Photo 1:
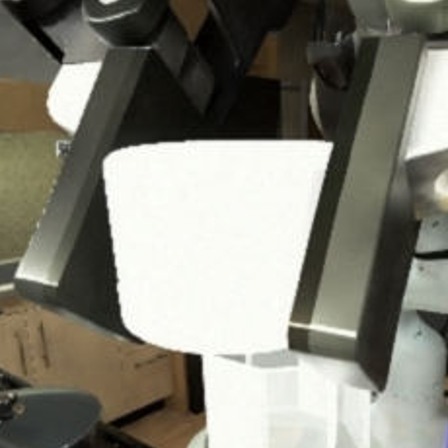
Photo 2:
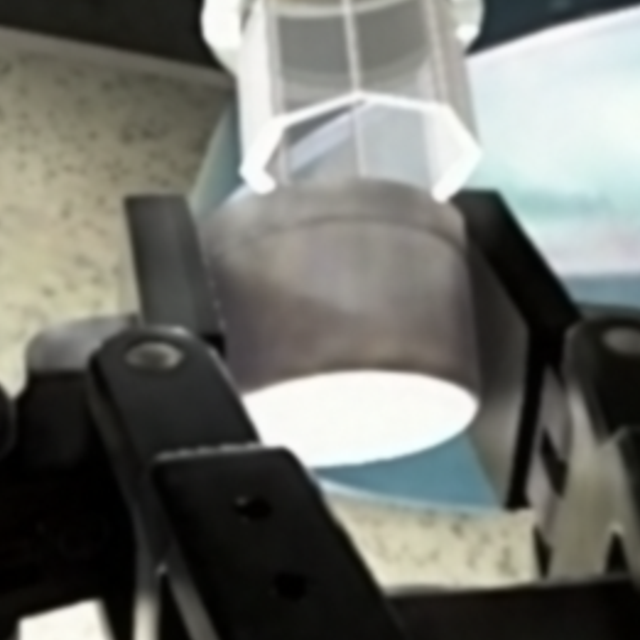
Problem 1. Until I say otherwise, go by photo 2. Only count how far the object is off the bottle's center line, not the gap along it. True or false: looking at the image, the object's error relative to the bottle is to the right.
False
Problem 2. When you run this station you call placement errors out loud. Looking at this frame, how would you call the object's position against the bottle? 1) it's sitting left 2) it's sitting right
1
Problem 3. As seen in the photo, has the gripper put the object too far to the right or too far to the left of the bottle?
It has put it too far to the left.
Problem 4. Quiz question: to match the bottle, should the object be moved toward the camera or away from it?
Toward it
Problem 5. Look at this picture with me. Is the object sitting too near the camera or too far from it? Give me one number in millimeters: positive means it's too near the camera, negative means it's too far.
-5 mm
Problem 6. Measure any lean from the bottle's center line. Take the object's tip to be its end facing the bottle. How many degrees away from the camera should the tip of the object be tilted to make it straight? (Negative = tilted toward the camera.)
7°
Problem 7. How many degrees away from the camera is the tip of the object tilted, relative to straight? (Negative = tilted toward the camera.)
-7°
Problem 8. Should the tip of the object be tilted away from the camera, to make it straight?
Yes
